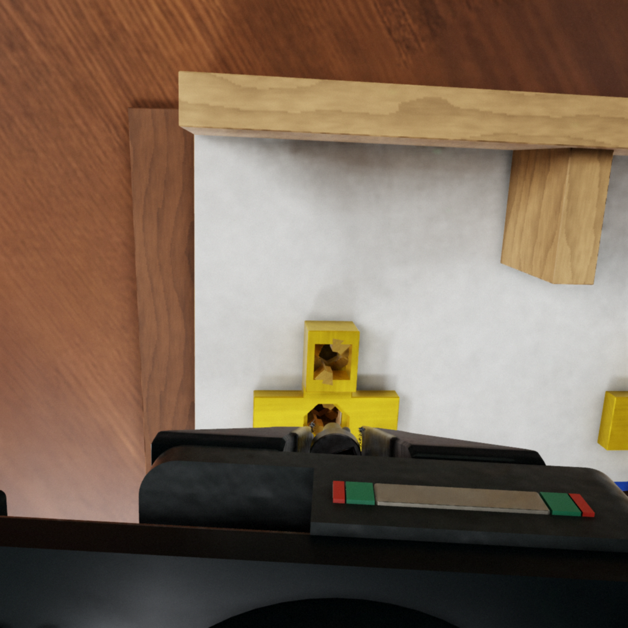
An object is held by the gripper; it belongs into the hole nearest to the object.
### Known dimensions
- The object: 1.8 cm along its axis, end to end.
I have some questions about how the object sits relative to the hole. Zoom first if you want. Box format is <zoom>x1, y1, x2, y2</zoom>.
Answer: <zoom>270, 340, 400, 470</zoom>
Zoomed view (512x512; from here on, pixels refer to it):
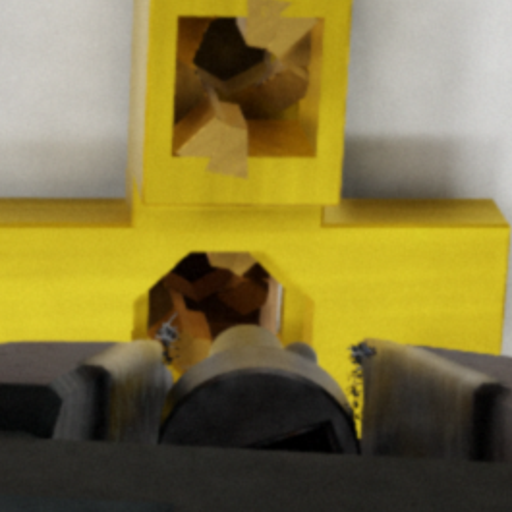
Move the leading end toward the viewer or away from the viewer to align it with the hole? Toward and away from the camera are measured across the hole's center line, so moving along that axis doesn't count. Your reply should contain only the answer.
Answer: Away
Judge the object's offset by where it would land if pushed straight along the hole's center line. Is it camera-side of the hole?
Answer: Yes.
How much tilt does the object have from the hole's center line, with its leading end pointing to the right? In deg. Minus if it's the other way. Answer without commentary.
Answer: 5
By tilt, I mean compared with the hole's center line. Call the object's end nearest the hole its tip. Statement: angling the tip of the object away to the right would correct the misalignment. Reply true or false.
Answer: false
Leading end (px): (245, 352)
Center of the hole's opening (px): (222, 336)
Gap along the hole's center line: 16 mm
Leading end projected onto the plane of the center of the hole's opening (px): (220, 273)
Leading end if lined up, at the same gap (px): (248, 420)
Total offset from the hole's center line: 6 mm
